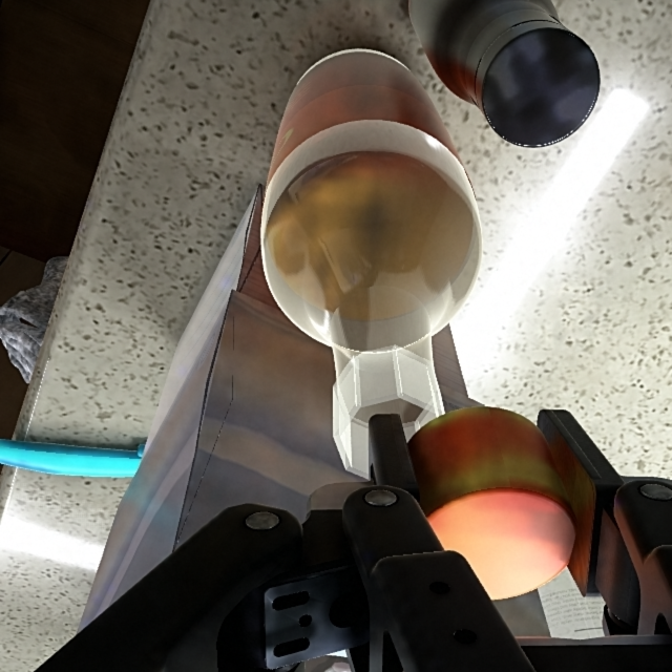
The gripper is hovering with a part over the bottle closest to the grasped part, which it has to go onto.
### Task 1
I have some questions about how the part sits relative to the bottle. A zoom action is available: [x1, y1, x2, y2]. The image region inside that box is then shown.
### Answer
[250, 230, 660, 640]
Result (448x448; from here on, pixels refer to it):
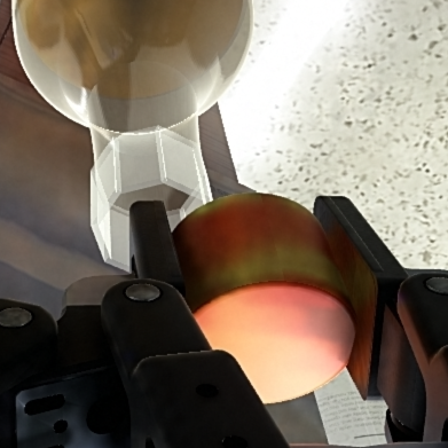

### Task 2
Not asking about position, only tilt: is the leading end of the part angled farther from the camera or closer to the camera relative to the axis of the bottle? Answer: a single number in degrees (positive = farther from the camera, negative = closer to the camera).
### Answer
-4

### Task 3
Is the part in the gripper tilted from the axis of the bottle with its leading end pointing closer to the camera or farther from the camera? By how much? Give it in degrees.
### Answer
4° closer

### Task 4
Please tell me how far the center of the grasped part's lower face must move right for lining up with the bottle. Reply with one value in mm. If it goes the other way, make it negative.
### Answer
-16.0

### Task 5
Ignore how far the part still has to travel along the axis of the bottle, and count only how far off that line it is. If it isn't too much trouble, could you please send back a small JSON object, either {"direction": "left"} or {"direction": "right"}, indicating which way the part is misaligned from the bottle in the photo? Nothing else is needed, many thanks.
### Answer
{"direction": "right"}
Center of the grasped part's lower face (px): (243, 252)
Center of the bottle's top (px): (155, 230)
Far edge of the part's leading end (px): (251, 307)
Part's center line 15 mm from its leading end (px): (257, 313)
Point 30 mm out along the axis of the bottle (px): (167, 342)
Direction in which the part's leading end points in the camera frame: [-0.02, -0.57, 0.82]
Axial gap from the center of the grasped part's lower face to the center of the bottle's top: 8.6 mm
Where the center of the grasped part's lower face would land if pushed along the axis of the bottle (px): (237, 223)
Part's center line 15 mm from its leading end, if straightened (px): (257, 308)
